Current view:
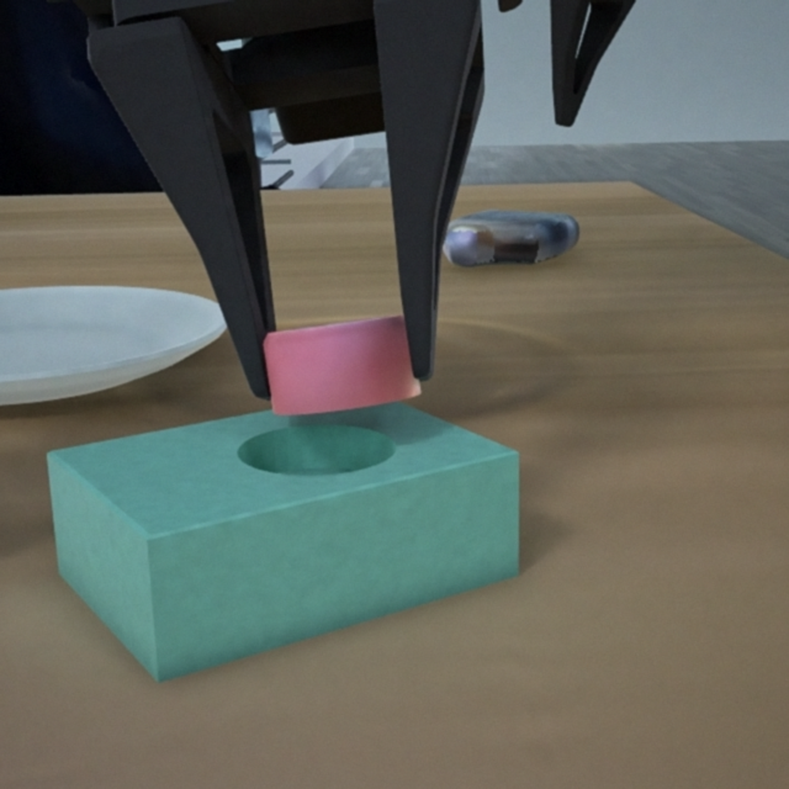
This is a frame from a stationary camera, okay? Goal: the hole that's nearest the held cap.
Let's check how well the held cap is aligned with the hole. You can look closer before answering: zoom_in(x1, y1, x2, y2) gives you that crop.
zoom_in(120, 170, 520, 570)
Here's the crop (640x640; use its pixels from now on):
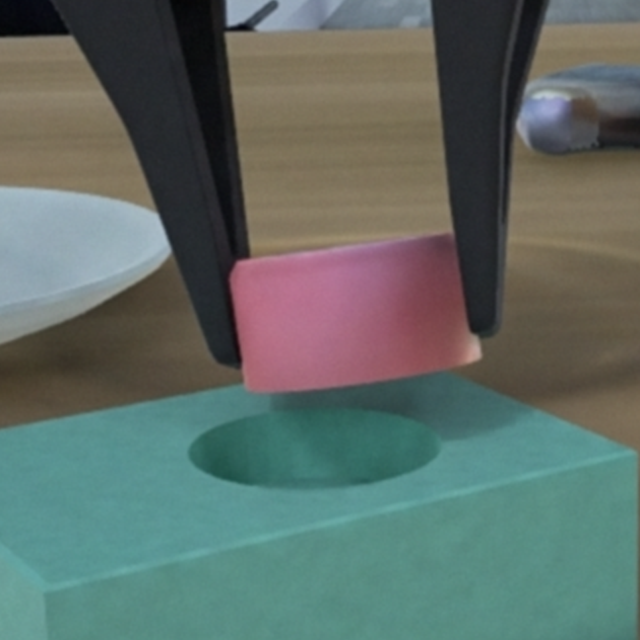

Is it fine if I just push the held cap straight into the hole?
Not yet. Swing the held cap's rear end 5.9° right and 11.3° closer to the camera, pivoting on its leading end. Shift the held cap 6.8 mm left and 5.8 mm closer to the camera. Then push it straight in.
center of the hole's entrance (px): (315, 446)
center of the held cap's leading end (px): (363, 372)
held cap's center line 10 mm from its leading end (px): (353, 298)
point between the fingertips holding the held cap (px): (359, 351)
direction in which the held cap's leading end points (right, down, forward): [0.14, 0.99, 0.08]
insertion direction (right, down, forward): [0.02, 0.96, 0.27]
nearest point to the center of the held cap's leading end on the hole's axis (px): (312, 386)
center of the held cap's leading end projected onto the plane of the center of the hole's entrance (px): (365, 430)
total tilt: 12.8°
